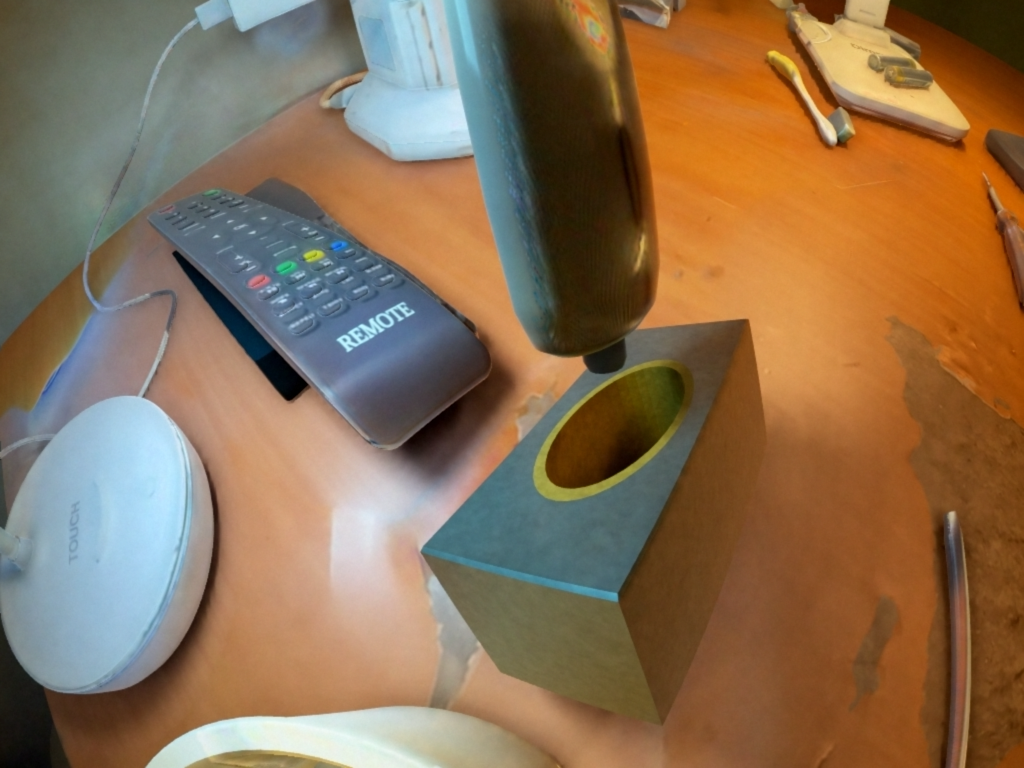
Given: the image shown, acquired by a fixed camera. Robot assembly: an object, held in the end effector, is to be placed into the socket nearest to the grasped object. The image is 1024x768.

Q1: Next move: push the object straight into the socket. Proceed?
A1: No. Tilt the object's rear end 8.7° left and 2.4° farther from the camera, pivoting on its leading end. Then slide it straight in.
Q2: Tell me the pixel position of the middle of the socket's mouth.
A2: (619, 418)
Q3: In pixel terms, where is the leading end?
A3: (605, 365)
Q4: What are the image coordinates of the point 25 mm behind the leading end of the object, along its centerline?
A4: (583, 218)
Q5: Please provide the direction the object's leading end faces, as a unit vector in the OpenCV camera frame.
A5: [0.20, 0.88, 0.43]
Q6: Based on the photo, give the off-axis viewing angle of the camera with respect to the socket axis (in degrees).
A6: 60.9
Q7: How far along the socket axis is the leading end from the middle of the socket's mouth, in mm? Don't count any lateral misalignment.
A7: 10.2 mm
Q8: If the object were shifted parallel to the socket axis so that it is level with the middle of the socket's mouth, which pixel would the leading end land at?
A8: (621, 416)
